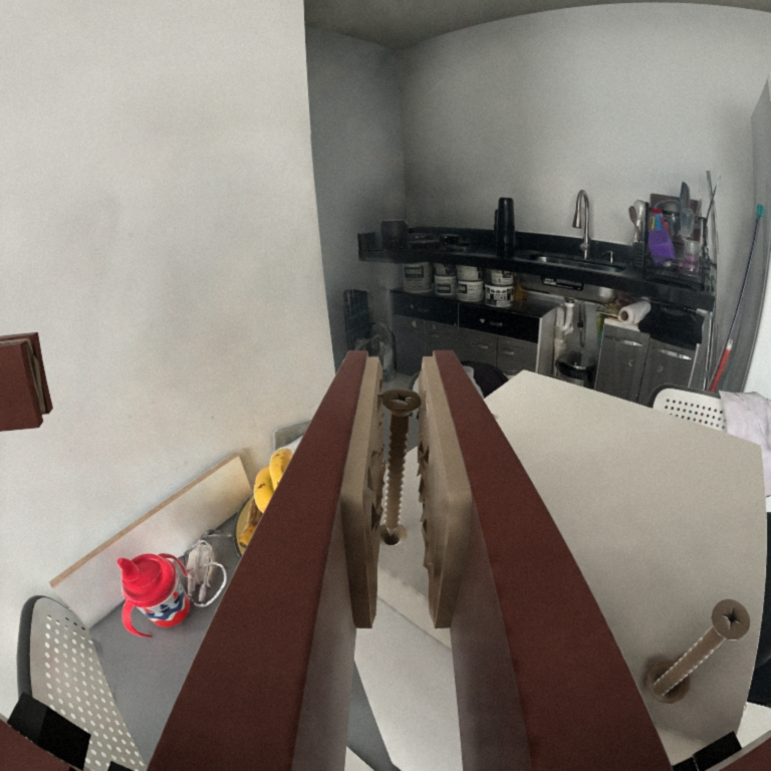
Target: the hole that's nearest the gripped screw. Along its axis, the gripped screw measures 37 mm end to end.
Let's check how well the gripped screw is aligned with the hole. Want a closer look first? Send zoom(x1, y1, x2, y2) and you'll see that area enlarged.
zoom(320, 430, 480, 590)
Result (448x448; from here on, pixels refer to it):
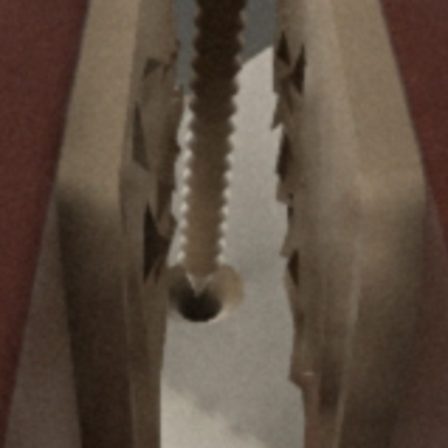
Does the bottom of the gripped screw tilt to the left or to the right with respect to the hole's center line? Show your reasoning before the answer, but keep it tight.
Bottom at (197, 297)
20 mm back along its center line: (212, 115)
If it were straight, that would be at (181, 110)
The difference has a component of 30.3 px to the right
At about 14.25 px/mm, that's 30.3 / 14.25 = 2.1 mm
Its top leans asin(2.1 / 20) = 6° that way, so its bottom points to the left
=> left
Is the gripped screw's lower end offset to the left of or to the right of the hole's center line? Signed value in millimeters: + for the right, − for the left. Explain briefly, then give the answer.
Bottom at (197, 297), hole at (198, 290)
Gap along the axis ≈ 1.2 mm
Pushed straight in, it lands at (198, 307)
Its miss has a component of 1.8 px to the left
Scale that way ≈ 12.08 px/mm
Offset = 1.8 / 12.08 = 0.1 mm
=> -0.1
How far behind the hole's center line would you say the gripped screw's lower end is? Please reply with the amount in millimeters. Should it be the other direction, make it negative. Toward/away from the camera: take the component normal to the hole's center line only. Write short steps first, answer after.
Bottom at (197, 297), hole at (198, 290)
Gap along the axis ≈ 1.2 mm
Pushed straight in, it lands at (198, 307)
Its miss has a component of 16.1 px toward the viewer
Scale that way ≈ 8.73 px/mm
Offset = 16.1 / 8.73 = 1.8 mm
=> -1.8
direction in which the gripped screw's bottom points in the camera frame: [-0.04, 0.88, 0.46]
